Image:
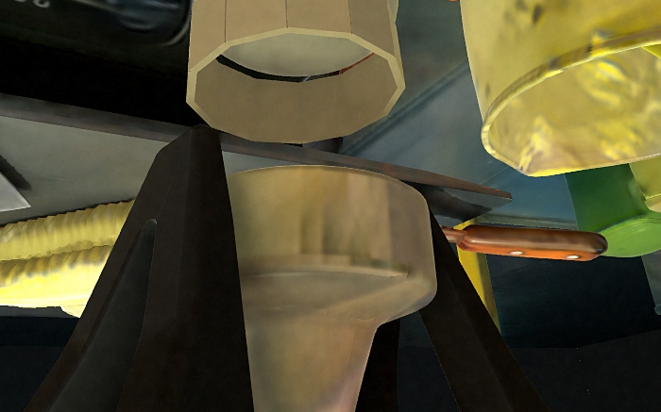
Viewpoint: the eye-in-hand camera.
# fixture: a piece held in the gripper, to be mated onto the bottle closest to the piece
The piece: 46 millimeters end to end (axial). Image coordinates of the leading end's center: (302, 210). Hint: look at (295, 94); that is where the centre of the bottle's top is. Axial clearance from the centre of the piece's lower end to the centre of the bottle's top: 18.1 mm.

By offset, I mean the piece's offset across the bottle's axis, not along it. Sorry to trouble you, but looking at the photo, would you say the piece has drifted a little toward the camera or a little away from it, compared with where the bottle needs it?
away
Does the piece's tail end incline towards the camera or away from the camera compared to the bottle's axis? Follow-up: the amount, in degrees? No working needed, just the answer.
Towards, 1°
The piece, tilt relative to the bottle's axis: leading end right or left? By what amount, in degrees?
0°
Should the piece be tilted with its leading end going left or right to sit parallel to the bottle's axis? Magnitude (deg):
0°
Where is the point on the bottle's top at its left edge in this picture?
(186, 99)
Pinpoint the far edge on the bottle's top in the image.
(297, 143)
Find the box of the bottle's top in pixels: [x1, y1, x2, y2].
[186, 28, 401, 143]
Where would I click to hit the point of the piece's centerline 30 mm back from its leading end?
(312, 395)
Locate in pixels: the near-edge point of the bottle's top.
(292, 27)
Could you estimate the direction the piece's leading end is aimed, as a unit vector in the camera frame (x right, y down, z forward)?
[-0.06, -0.86, 0.51]
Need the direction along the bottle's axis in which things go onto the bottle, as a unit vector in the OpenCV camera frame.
[-0.06, -0.87, 0.50]
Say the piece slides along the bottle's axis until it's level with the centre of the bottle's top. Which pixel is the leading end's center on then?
(298, 121)
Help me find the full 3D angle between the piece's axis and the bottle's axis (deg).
1°
